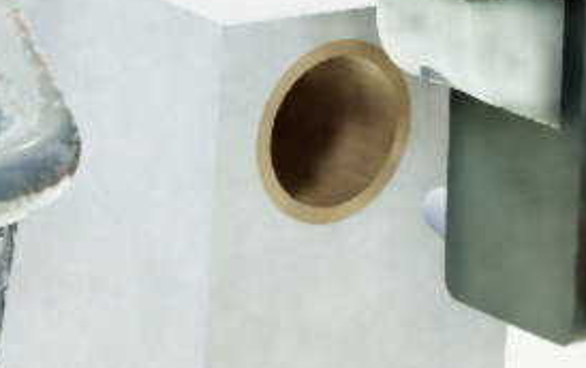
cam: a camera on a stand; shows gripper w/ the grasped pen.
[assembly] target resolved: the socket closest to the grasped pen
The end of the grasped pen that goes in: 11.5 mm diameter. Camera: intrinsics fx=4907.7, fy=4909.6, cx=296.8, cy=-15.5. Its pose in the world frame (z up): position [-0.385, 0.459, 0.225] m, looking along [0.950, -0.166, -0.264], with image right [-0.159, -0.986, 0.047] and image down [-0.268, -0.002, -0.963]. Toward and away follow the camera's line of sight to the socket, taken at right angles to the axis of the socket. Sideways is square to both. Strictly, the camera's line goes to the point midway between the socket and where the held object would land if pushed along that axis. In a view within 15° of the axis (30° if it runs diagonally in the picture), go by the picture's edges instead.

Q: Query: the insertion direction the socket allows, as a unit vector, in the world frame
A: [0.90, 0.44, 0.00]

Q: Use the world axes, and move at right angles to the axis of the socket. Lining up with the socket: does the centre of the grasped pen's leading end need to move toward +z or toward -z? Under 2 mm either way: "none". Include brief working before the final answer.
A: Move toward the bottom of the picture ≈ -2.8 mm, along [-0.20, 0.41, -0.89]
Move further from the camera ≈ -13.1 mm, along [0.40, -0.80, -0.46]
z: -2.8 × -0.89 + -13.1 × -0.46 = 8.5 mm
So: +z

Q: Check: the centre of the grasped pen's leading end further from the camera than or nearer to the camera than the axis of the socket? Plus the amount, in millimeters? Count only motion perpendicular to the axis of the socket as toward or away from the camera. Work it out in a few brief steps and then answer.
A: Leading end at [435, 206], socket at [334, 132]
Gap along the axis ≈ 5.0 mm
Pushed straight in, it lands at [407, 193]
Its miss has a component of 91.9 px further from the camera
Scale that way ≈ 7.04 px/mm
Offset = 91.9 / 7.04 = 13.1 mm
So: further, 13.1 mm

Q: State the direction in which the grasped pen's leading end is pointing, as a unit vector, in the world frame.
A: [0.89, 0.45, -0.04]

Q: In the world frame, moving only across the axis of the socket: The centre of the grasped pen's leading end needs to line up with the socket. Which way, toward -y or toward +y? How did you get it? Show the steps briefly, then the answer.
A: Move toward the bottom of the picture ≈ -2.8 mm, along [-0.20, 0.41, -0.89]
Move further from the camera ≈ -13.1 mm, along [0.40, -0.80, -0.46]
y: -2.8 × 0.41 + -13.1 × -0.8 = 9.3 mm
So: +y

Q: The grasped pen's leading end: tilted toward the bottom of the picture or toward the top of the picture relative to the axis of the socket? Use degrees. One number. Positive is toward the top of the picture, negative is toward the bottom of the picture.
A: -2
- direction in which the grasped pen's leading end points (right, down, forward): [-0.58, -0.20, 0.79]
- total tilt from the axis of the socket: 2 deg
